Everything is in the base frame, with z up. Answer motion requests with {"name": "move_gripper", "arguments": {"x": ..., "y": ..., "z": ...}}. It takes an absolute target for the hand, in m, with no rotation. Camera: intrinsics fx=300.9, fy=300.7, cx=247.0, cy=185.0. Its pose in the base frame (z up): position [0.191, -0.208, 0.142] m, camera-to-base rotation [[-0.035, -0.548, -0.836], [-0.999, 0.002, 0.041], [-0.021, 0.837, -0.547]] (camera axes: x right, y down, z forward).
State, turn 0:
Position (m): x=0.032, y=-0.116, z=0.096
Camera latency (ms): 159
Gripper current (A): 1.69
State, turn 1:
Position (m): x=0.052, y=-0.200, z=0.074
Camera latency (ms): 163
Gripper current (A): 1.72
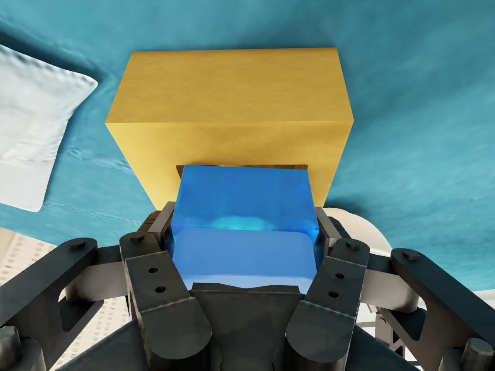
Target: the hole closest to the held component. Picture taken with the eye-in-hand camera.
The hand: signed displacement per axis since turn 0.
x=0.020, y=-0.084, z=-0.022
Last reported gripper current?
1.72 A
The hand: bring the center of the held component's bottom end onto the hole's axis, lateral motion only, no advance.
{"name": "move_gripper", "arguments": {"x": 0.051, "y": -0.200, "z": 0.074}}
